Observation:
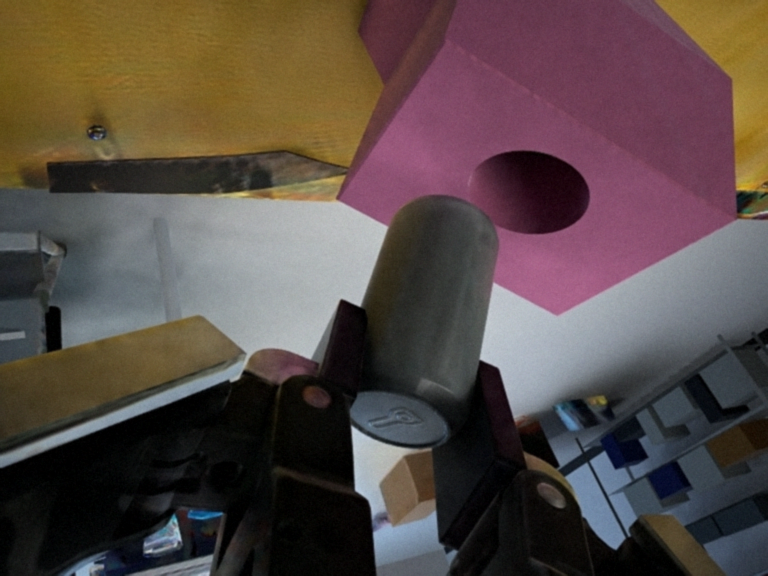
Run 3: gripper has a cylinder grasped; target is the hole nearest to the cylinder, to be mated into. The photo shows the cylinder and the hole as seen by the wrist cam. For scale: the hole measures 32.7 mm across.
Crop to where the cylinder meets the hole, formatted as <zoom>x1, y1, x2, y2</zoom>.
<zoom>180, 70, 650, 540</zoom>
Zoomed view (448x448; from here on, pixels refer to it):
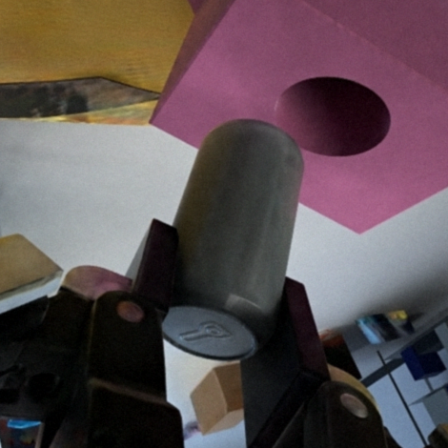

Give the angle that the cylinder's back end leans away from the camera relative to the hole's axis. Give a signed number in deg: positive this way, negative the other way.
-7

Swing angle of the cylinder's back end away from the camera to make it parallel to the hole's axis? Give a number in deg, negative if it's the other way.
+7

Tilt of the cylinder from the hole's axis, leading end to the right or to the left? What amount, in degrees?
2° left

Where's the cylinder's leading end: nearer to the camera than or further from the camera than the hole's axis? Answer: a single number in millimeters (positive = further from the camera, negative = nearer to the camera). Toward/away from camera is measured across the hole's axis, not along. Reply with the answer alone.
-1.7

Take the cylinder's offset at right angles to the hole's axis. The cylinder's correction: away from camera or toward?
Away from the camera.

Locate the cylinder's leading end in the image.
(252, 157)

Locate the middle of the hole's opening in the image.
(330, 119)

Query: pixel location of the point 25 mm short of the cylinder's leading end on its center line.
(233, 228)

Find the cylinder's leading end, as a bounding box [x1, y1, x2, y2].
[201, 116, 304, 192]

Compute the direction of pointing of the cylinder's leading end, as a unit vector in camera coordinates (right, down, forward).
[0.24, -0.75, 0.62]

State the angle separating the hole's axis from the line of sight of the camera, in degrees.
47

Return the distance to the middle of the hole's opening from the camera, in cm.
17.1 cm

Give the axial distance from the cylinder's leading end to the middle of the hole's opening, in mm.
20.8

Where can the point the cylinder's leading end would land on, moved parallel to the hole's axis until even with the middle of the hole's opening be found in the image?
(268, 101)

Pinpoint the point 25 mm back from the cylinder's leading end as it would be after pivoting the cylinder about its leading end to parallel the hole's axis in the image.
(229, 234)
